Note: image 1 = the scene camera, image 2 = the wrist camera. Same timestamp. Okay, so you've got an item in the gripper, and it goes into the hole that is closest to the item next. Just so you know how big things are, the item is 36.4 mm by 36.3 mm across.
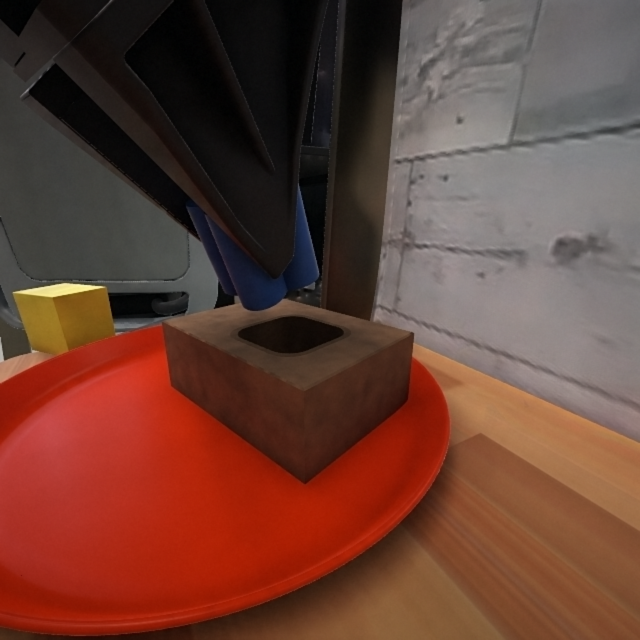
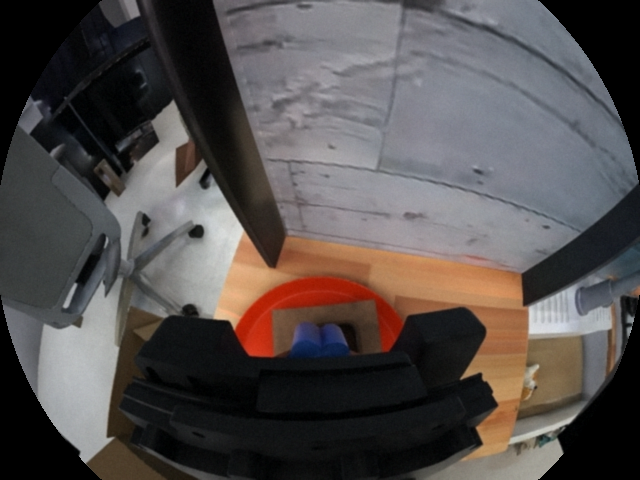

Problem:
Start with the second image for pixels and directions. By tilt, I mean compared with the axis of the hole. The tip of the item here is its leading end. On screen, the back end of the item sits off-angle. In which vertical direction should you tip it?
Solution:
Up
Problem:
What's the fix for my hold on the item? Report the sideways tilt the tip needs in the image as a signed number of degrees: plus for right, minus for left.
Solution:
6°
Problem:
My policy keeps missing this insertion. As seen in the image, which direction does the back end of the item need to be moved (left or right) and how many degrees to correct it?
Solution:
Left, 6 degrees
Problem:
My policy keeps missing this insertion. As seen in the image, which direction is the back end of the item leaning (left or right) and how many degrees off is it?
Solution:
Right, 6 degrees
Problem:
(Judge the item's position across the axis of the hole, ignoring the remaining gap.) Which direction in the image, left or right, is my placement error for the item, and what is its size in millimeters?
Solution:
Left, 15.0 mm
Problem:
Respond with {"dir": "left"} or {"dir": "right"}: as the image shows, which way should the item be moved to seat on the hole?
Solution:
{"dir": "right"}
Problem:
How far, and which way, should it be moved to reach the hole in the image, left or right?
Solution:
15.0 mm right
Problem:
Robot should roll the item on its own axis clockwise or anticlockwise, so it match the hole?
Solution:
anticlockwise
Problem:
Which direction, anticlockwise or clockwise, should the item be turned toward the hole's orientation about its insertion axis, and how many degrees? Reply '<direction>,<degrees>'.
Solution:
anticlockwise,11
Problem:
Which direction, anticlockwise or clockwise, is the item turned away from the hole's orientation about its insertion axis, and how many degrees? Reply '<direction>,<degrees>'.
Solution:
clockwise,11
